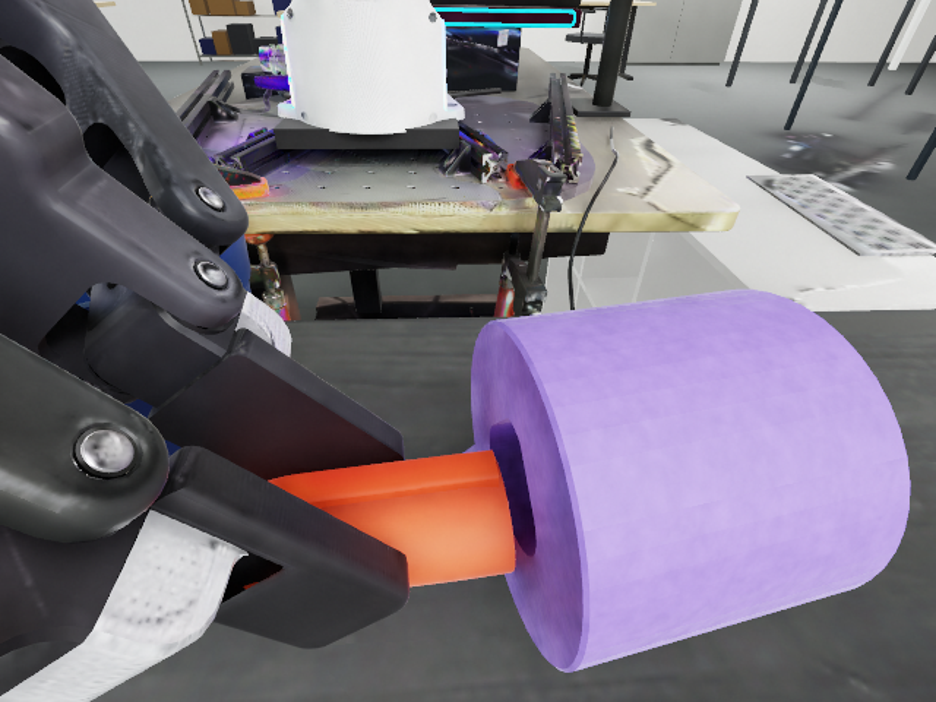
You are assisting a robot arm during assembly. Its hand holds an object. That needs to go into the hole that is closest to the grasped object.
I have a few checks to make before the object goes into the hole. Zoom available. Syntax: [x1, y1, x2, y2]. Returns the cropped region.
[280, 300, 620, 640]
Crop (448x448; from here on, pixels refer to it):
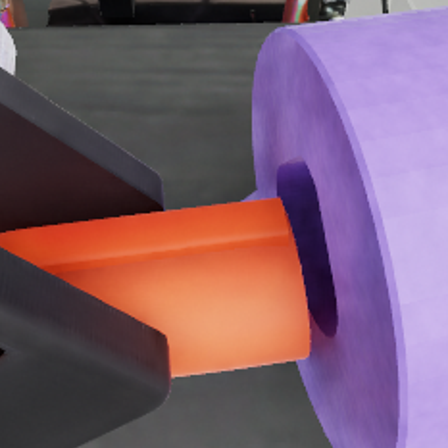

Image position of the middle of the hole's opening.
(303, 239)

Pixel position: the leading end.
(292, 268)

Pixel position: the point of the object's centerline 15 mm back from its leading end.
(180, 283)

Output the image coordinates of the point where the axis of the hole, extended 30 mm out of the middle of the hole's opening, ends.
(69, 286)

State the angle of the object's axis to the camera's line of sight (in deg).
82

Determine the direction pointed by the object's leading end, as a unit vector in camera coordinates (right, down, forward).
[0.99, -0.10, 0.11]

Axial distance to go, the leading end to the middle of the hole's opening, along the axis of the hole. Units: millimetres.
1.5 mm

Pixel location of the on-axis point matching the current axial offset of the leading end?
(292, 241)

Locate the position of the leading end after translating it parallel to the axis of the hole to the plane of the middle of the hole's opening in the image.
(302, 266)

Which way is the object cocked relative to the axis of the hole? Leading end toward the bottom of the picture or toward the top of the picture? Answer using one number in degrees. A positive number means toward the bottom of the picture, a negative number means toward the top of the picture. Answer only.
4

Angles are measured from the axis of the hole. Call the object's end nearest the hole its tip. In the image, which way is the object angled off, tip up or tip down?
Tip down

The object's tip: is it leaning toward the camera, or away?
toward

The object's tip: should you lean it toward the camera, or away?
away

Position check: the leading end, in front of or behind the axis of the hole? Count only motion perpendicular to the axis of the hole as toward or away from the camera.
Behind

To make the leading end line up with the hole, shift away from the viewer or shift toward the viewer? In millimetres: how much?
3.4 mm toward
